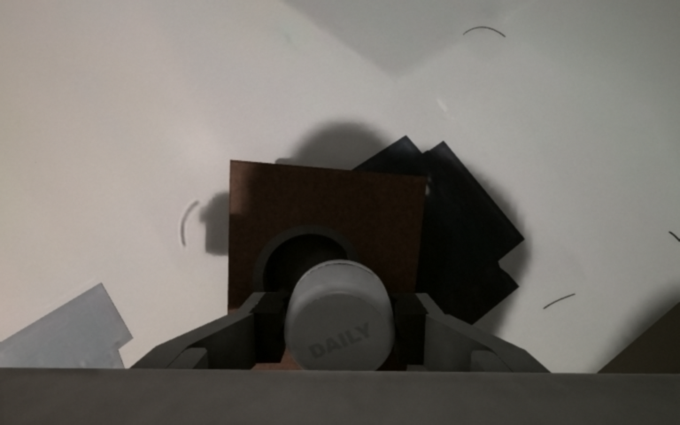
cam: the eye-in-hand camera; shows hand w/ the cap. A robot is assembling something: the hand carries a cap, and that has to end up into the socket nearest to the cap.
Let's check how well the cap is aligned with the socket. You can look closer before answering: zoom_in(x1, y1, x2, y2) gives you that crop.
zoom_in(230, 170, 470, 410)
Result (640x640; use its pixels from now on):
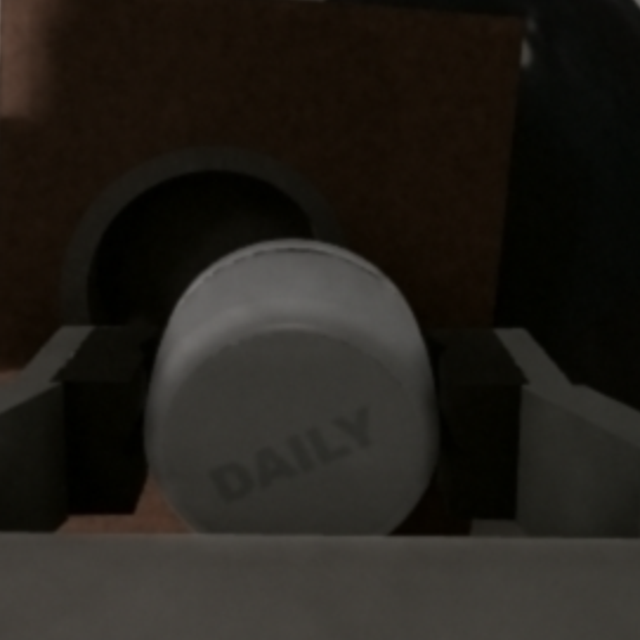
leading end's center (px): [292, 357]
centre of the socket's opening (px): [212, 287]
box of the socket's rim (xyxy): [86, 170, 328, 400]
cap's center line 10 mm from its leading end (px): [292, 401]
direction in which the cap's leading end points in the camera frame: [0.01, -0.19, 0.98]
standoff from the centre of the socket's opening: 0.0218 m
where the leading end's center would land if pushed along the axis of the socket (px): [272, 298]
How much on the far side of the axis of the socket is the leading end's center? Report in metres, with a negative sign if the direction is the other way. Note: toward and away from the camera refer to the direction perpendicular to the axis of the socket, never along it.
0.0053
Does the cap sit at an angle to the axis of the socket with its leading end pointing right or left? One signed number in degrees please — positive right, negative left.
11.4
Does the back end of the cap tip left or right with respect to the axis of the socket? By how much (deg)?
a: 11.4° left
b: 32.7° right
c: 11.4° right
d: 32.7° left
a
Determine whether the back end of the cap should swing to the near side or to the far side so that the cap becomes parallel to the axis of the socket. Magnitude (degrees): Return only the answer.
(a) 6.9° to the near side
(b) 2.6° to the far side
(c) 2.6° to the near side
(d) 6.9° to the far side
c
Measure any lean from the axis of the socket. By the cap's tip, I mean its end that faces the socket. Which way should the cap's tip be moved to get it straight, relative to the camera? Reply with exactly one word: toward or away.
away
